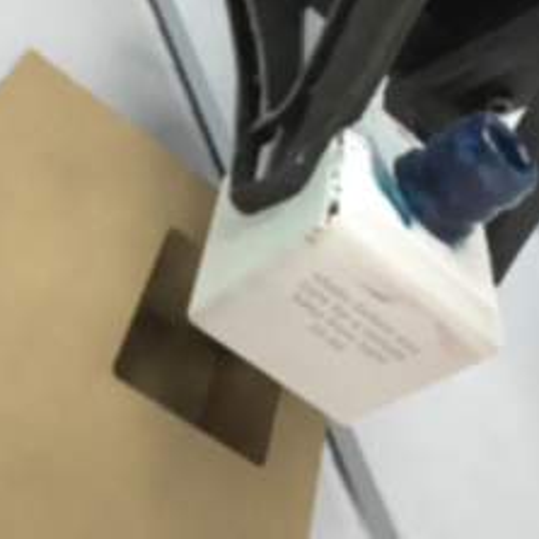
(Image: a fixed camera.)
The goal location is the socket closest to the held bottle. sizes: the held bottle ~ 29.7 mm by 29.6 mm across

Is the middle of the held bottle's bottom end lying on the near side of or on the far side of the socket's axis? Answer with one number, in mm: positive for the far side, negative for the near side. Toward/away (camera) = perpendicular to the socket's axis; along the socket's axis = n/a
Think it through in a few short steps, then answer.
Leading end at (279, 297), socket at (214, 341)
Gap along the axis ≈ 21.6 mm
Pushed straight in, it lands at (194, 343)
Its miss has a component of 19.4 px to the near side
Scale that way ≈ 4.48 px/mm
Offset = 19.4 / 4.48 = 4.3 mm
Answer: -4.3

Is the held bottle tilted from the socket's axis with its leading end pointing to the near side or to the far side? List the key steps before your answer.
Leading end at (279, 297)
30 mm back along its center line: (437, 194)
If it were straight, that would be at (436, 211)
The difference has a component of 10.6 px to the far side
At about 3.84 px/mm, that's 10.6 / 3.84 = 2.8 mm
Its rear end leans asin(2.8 / 30) = 5° that way, so its leading end points to the near side
Answer: near side

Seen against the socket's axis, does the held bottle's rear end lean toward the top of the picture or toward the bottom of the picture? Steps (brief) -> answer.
Leading end at (279, 297)
30 mm back along its center line: (437, 194)
If it were straight, that would be at (436, 211)
The difference has a component of 14.8 px toward the top of the picture
At about 8.02 px/mm, that's 14.8 / 8.02 = 1.8 mm
Its rear end leans asin(1.8 / 30) = 3° that way, so its leading end points toward the bottom of the picture
Answer: up

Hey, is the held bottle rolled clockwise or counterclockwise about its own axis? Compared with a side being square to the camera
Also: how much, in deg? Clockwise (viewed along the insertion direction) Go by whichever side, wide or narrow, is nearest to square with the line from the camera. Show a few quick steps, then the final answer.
Across its leading end, its midline runs from (203, 241) to (349, 348)
Square to the camera, that would run from (226, 213) to (334, 384)
So it's rolled about 34° counterclockwise
Answer: counterclockwise, 34°

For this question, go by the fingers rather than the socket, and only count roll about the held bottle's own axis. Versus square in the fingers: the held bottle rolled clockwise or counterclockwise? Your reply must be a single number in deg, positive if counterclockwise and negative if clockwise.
0

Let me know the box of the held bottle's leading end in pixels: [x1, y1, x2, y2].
[181, 177, 352, 432]

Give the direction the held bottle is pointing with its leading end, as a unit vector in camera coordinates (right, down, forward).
[-0.65, 0.54, 0.53]

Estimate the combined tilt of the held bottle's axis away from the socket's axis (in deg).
6°
